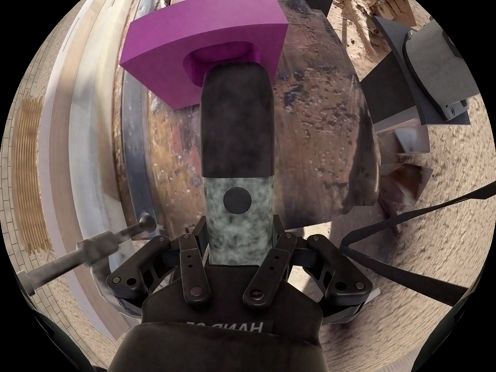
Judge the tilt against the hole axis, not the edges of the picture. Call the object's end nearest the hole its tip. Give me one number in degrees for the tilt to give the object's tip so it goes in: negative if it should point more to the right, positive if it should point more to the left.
+8°

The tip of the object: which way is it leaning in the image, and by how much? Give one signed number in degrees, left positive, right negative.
-8°

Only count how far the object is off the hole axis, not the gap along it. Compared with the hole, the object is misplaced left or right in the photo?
Right

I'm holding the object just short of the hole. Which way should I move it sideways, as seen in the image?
Left.

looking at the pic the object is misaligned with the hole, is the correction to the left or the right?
to the left

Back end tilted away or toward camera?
away

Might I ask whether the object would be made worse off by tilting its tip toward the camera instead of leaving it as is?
Yes

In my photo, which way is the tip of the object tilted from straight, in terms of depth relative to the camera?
Toward the camera

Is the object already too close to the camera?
No
